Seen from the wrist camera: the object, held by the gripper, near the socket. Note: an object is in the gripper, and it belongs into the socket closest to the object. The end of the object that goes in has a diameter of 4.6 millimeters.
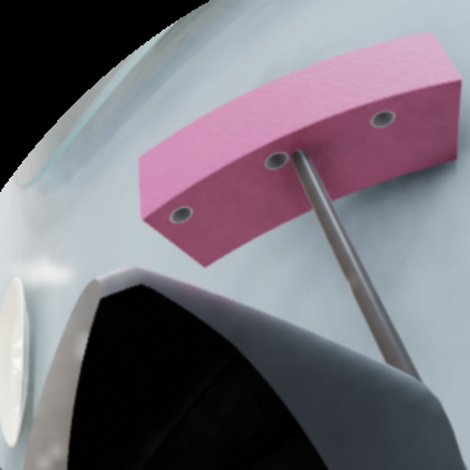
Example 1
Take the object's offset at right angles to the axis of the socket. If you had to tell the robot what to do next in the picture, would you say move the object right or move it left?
I'd say move it left.
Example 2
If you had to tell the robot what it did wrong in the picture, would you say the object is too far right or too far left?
I'd say it's too far right.
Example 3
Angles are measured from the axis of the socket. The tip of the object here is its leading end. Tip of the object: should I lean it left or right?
Right.
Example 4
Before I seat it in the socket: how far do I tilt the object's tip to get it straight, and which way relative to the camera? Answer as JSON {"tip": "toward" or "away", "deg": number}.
{"tip": "away", "deg": 3}
